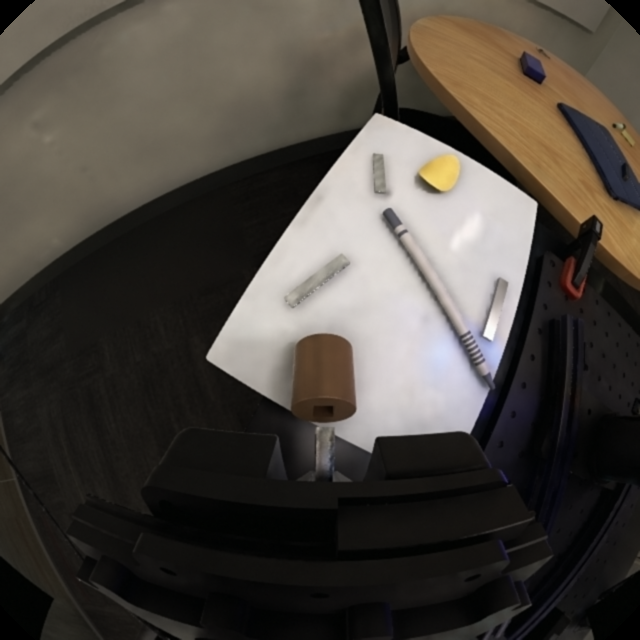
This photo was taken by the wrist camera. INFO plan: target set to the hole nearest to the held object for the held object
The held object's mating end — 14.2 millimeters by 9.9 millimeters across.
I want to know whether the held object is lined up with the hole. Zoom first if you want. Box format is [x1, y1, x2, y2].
[280, 390, 380, 490]
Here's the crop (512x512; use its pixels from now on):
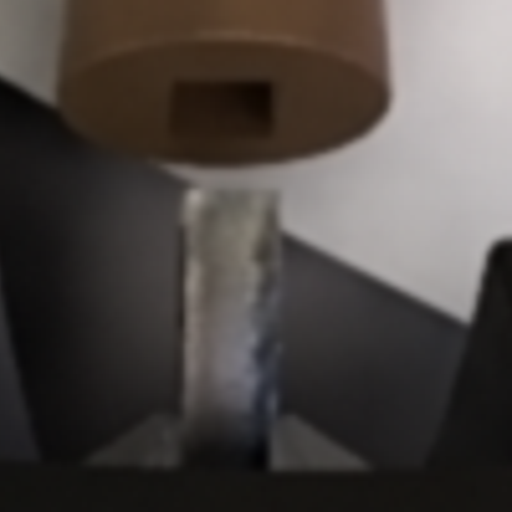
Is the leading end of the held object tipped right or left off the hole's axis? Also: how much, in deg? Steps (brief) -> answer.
Leading end at (229, 191)
20 mm back along its center line: (226, 371)
If it were straight, that would be at (229, 366)
The difference has a component of 3.8 px left
At about 9.51 px/mm, that's 3.8 / 9.51 = 0.4 mm
Its rear end leans asin(0.4 / 20) = 1° that way, so its leading end points right
=> Right, 1 degree
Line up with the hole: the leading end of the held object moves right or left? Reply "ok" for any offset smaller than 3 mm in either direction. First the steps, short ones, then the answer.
Leading end at (229, 191), hole at (223, 109)
Gap along the axis ≈ 9.1 mm
Pushed straight in, it lands at (229, 115)
Its miss has a component of 5.6 px right
Scale that way ≈ 9.0 px/mm
Offset = 5.6 / 9.0 = 0.6 mm
=> ok
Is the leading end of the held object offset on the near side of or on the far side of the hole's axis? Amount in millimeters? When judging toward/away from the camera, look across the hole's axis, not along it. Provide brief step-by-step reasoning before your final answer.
Leading end at (229, 191), hole at (223, 109)
Gap along the axis ≈ 9.1 mm
Pushed straight in, it lands at (229, 115)
Its miss has a component of 5.7 px to the far side
Scale that way ≈ 3.44 px/mm
Offset = 5.7 / 3.44 = 1.7 mm
=> Far side, 1.7 mm
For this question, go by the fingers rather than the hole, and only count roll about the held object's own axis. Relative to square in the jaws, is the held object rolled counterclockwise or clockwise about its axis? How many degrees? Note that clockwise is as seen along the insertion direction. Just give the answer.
Clockwise, 3 degrees
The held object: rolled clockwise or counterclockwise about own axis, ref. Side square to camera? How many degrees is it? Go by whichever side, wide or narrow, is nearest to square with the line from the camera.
Clockwise, 3 degrees
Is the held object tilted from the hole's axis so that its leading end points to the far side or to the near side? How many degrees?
Near side, 16 degrees
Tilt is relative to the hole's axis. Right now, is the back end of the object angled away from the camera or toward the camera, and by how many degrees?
Away from the camera, 16 degrees
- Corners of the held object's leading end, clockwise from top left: (185, 186), (280, 187), (270, 195), (182, 194)
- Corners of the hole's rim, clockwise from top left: (171, 78), (284, 81), (272, 137), (167, 135)
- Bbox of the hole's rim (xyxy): [167, 78, 284, 137]
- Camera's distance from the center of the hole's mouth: 17.0 cm
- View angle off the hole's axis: 67 degrees
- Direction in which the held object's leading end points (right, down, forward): [0.02, -0.91, 0.41]
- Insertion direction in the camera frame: [0.01, -0.76, 0.65]
